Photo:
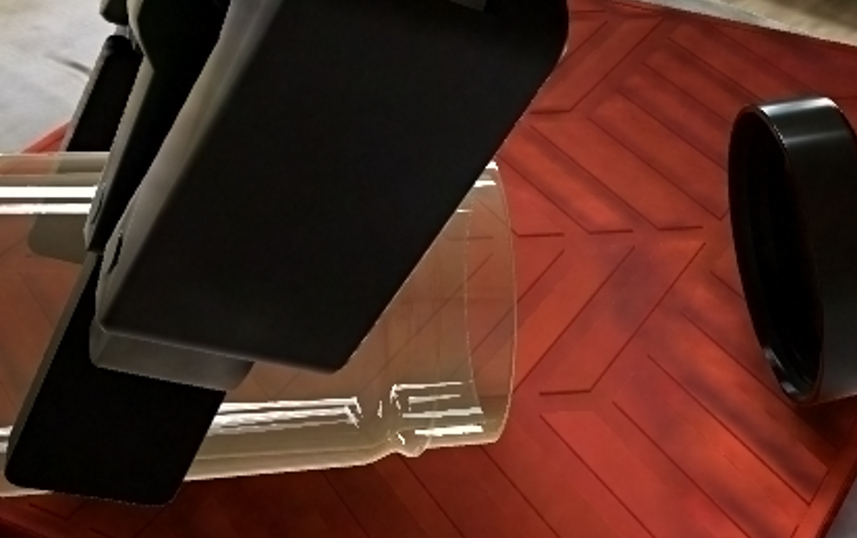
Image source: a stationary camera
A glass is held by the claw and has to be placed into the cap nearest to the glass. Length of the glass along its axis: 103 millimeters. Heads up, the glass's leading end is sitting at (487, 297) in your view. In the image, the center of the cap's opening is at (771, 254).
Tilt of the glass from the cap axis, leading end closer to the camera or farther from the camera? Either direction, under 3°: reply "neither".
farther

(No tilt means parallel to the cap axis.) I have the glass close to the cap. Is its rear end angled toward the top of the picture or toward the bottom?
Top

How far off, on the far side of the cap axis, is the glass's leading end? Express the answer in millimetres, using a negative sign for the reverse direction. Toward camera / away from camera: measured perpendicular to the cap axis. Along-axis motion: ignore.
6

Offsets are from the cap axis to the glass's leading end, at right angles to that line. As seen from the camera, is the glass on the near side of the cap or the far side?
far

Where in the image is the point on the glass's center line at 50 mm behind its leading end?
(144, 315)

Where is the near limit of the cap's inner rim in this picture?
(812, 247)

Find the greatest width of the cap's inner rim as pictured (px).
291 px

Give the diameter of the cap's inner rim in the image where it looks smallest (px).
75 px

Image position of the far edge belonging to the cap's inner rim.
(737, 261)

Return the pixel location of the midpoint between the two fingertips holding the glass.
(88, 368)

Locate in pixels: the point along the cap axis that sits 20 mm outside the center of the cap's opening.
(652, 278)

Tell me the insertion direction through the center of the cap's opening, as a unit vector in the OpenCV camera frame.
[0.94, -0.15, 0.29]

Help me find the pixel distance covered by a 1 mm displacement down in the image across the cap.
6.2

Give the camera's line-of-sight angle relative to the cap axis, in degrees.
75°

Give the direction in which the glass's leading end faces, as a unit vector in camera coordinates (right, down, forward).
[0.93, 0.00, 0.37]

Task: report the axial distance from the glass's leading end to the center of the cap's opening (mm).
45 mm

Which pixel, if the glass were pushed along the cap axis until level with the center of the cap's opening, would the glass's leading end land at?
(760, 244)

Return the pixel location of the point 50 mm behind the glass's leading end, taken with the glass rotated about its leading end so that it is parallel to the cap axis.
(150, 362)
